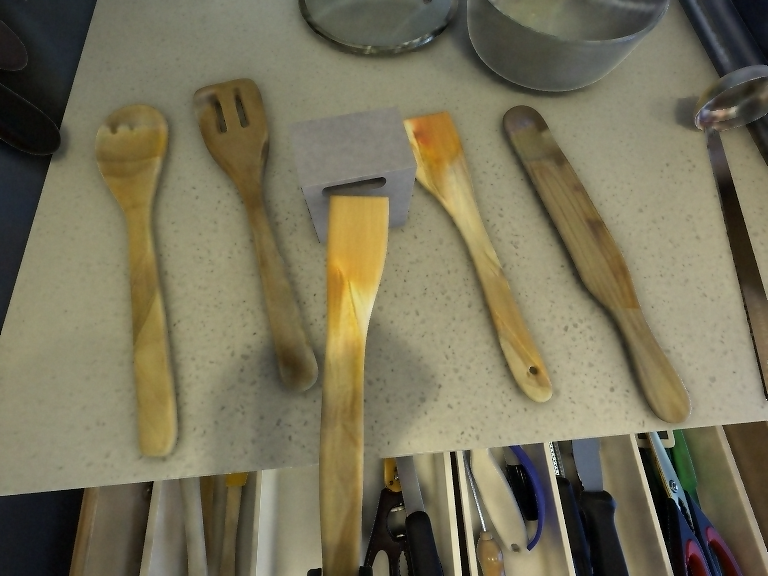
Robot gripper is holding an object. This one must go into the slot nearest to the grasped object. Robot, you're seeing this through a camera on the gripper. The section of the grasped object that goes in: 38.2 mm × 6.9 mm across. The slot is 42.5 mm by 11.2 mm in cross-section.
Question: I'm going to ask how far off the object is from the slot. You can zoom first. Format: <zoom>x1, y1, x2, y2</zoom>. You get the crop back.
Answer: <zoom>240, 150, 520, 430</zoom>
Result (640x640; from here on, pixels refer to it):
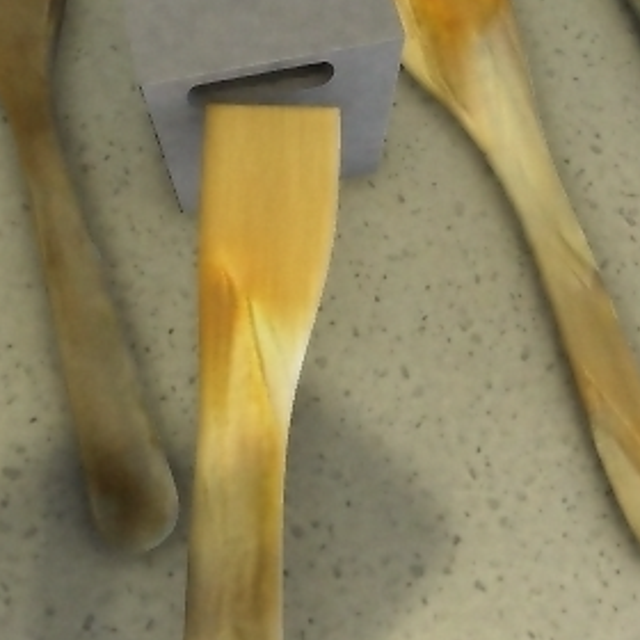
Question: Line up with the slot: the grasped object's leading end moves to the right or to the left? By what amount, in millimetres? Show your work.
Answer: Leading end at [273, 107], slot at [261, 85]
Gap along the axis ≈ 6.0 mm
Pushed straight in, it lands at [268, 89]
Its miss has a component of 5.9 px to the right
Scale that way ≈ 3.52 px/mm
Offset = 5.9 / 3.52 = 1.7 mm
Final answer: left, 1.7 mm
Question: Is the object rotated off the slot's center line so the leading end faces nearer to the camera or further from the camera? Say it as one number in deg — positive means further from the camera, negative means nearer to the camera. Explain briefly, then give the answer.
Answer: If it were straight, the object would be seen about 57° from end-on
It's seen about 55° from end-on
Its tail end leans 57 - 55 = 2° nearer to the camera, so its leading end points further from the camera
Final answer: 2
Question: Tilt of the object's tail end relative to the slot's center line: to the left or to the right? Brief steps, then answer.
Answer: Leading end at [273, 107]
50 mm back along its center line: [269, 270]
If it were straight, that would be at [315, 266]
The difference has a component of 44.9 px to the left
At about 3.81 px/mm, that's 44.9 / 3.81 = 11.8 mm
Its tail end leans asin(11.8 / 50) = 14° that way, so its leading end points to the right
Final answer: left
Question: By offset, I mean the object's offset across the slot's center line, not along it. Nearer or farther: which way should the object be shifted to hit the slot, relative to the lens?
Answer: Nearer
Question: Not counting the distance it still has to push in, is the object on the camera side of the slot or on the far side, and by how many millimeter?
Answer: On the far side, 2.6 mm.
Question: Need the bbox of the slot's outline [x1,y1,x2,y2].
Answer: [187, 62, 334, 107]
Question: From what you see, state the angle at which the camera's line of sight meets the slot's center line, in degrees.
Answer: 55°
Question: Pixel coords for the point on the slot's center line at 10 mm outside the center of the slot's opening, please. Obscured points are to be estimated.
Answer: [269, 115]
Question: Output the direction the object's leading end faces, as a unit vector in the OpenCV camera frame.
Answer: [-0.01, -0.95, 0.33]
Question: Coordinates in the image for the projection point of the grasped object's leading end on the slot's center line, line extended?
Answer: [266, 103]
